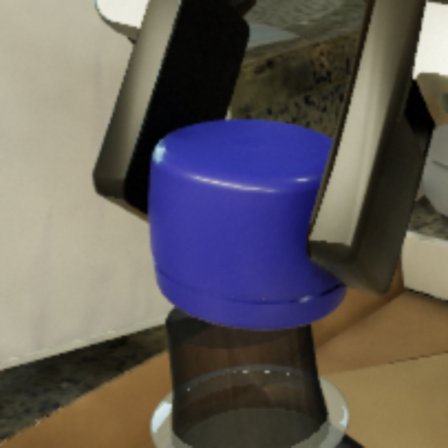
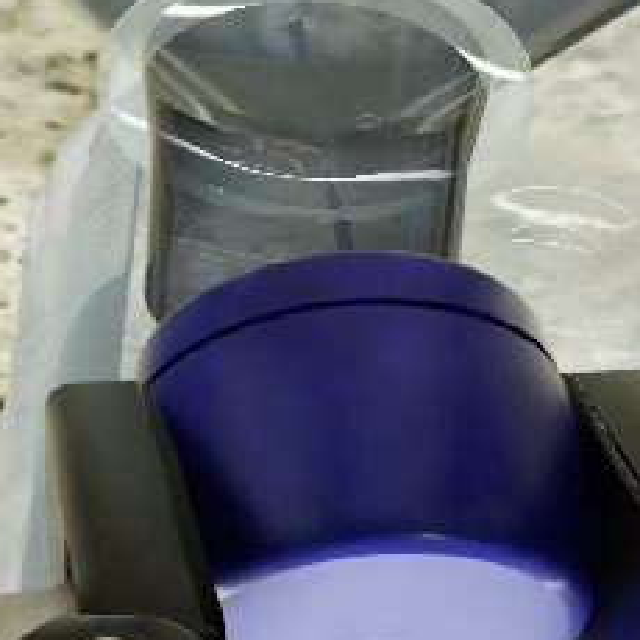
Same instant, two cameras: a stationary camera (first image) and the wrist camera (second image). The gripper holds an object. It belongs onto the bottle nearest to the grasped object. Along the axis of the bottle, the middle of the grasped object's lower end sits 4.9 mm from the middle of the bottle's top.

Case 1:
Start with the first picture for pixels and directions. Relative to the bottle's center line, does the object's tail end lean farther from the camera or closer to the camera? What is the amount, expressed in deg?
3 deg closer

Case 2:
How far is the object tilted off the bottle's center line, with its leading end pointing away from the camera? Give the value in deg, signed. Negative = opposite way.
+3

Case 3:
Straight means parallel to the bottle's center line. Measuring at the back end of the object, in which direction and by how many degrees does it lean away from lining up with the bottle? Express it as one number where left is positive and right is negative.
-9°

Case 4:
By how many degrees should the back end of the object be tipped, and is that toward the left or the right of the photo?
9°, toward the left.

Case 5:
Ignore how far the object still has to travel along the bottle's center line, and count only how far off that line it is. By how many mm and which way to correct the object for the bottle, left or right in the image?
3 mm left

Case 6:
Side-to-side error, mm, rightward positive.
3 mm

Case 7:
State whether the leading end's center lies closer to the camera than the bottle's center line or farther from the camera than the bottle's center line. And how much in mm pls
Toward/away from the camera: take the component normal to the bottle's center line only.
1 mm closer

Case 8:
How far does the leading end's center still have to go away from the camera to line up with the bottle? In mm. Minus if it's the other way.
+1
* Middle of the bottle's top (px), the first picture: (236, 313)
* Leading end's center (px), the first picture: (251, 284)
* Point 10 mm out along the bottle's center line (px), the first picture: (227, 253)
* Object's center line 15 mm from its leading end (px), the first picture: (252, 190)
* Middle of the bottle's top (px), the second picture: (297, 302)
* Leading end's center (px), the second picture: (335, 359)
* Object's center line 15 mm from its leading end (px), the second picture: (361, 548)
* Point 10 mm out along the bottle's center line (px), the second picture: (289, 422)
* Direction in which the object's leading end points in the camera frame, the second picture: [0.00, -0.81, 0.58]
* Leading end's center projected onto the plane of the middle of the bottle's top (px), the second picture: (339, 301)
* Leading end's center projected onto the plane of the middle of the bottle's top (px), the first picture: (255, 314)
